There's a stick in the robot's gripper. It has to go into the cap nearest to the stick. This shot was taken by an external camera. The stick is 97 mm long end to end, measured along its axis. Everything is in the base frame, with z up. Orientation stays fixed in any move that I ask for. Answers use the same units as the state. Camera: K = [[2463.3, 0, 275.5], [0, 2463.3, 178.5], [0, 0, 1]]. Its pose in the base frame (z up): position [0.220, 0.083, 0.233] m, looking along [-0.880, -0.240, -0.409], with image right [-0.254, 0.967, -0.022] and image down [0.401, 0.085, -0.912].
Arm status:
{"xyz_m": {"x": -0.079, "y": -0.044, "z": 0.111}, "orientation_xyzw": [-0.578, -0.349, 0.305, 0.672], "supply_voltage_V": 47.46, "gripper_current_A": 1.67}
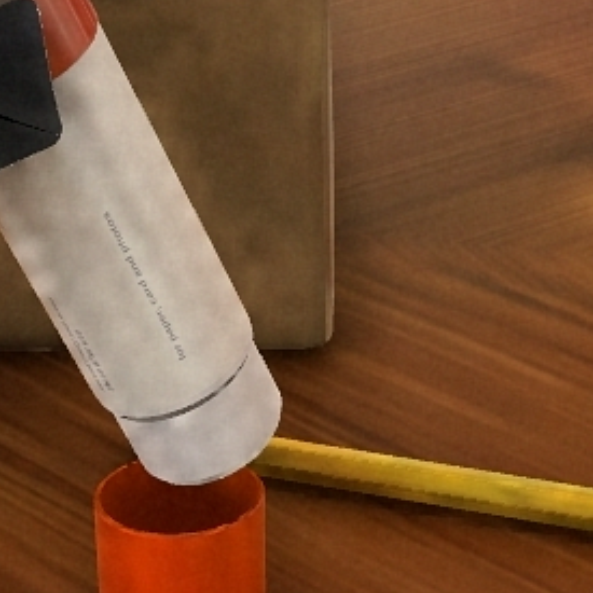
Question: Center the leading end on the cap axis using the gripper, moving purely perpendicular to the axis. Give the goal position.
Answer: {"x": -0.075, "y": -0.050, "z": 0.111}
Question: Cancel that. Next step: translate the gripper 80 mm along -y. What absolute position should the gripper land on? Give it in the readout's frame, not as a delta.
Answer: {"x": -0.079, "y": -0.124, "z": 0.111}
